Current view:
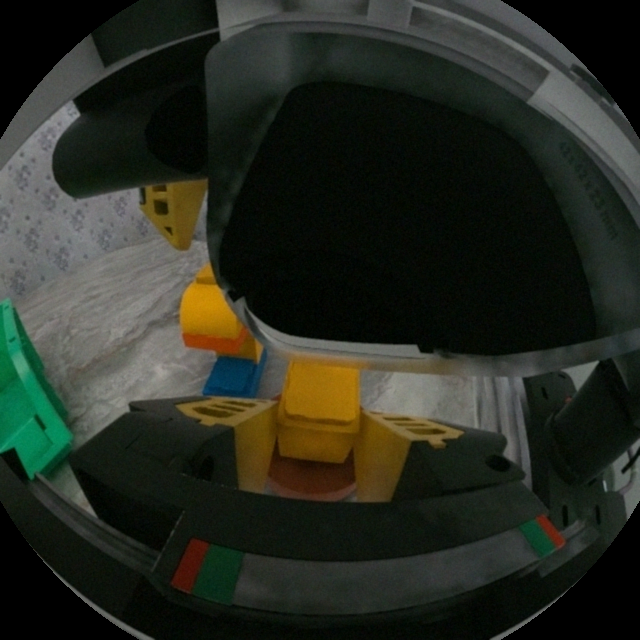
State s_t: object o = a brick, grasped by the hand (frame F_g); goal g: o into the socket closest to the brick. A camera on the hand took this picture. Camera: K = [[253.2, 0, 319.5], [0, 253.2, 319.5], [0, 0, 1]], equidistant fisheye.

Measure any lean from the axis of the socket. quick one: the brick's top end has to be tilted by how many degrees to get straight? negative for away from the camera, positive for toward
-6.9°
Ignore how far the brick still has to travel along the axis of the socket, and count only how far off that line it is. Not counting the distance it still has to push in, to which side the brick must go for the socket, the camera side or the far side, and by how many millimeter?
To the far side, 2.0 mm.
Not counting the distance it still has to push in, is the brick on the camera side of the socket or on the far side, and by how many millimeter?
On the camera side, 2.0 mm.
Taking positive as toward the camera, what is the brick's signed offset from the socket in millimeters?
+2.0 mm
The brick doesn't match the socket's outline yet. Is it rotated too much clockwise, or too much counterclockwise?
It's rotated too much clockwise.
